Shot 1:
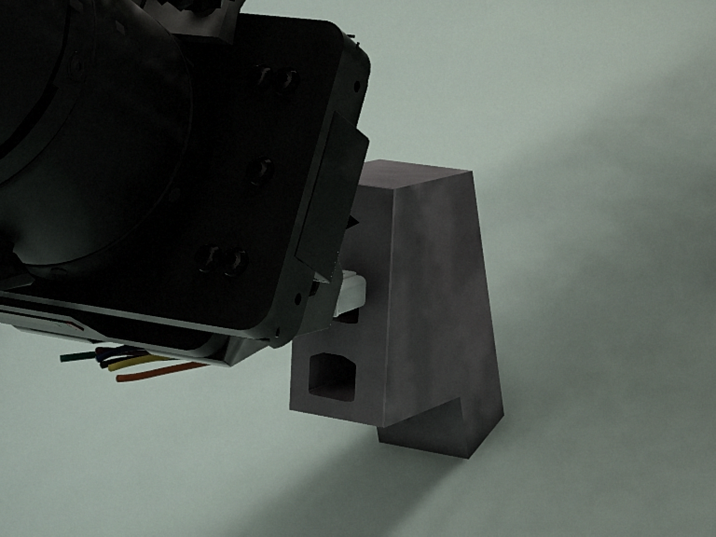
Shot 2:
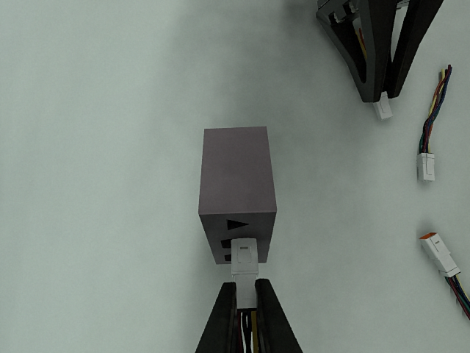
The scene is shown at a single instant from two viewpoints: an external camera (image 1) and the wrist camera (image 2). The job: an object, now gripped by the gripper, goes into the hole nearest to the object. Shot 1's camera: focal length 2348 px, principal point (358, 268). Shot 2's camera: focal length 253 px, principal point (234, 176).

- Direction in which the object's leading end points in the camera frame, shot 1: [0.49, -0.16, 0.86]
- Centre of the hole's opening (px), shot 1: (335, 298)
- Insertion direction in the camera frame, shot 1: [0.49, -0.14, 0.86]
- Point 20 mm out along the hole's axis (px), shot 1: (294, 311)
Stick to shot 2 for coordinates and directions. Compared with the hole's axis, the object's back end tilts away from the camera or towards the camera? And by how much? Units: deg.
Away, 1°
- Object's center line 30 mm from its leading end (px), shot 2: (247, 321)
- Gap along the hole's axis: 0.4 mm
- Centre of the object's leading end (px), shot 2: (243, 241)
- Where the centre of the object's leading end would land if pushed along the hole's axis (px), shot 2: (243, 240)
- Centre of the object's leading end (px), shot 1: (346, 287)
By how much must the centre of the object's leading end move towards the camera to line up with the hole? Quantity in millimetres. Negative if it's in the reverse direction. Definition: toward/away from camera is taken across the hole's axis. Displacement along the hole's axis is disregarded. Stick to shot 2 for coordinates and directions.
-3.4
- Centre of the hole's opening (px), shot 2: (236, 243)
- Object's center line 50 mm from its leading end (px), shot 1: (240, 323)
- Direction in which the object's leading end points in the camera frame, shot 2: [-0.03, -0.83, 0.56]
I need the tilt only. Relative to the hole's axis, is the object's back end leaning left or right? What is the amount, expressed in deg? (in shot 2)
Right, 1°
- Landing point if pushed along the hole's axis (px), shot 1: (347, 287)
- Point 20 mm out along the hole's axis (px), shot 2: (237, 292)
